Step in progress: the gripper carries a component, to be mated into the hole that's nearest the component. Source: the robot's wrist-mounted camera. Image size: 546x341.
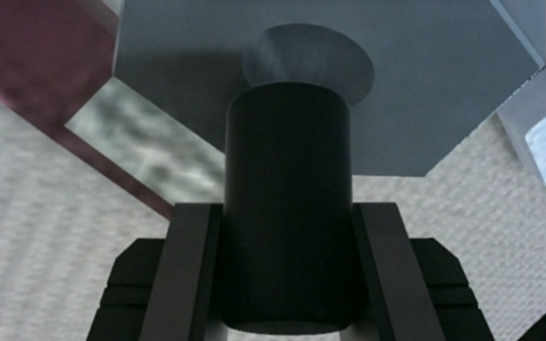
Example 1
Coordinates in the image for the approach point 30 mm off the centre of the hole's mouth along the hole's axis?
(268, 270)

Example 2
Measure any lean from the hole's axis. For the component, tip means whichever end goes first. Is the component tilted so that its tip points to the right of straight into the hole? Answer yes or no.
no

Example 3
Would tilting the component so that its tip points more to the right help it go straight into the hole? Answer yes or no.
yes

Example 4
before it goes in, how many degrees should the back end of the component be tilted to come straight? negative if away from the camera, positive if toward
+10°

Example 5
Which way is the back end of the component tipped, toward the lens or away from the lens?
Away from the lens

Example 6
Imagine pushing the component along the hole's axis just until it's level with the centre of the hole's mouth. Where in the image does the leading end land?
(291, 92)

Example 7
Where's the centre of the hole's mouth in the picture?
(307, 72)

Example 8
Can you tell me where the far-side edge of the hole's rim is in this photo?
(298, 112)

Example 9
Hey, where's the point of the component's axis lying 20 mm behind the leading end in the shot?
(287, 242)

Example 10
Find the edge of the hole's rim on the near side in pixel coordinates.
(317, 25)

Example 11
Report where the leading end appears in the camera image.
(288, 106)

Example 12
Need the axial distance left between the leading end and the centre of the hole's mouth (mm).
2.4 mm

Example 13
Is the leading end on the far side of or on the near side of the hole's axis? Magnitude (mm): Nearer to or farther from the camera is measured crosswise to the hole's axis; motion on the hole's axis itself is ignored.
far side, 5.0 mm

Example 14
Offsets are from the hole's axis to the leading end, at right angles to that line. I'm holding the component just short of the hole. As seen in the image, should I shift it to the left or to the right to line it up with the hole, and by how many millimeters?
To the right, 1.6 mm

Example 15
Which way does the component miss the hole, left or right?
left

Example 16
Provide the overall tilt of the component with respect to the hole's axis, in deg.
14°
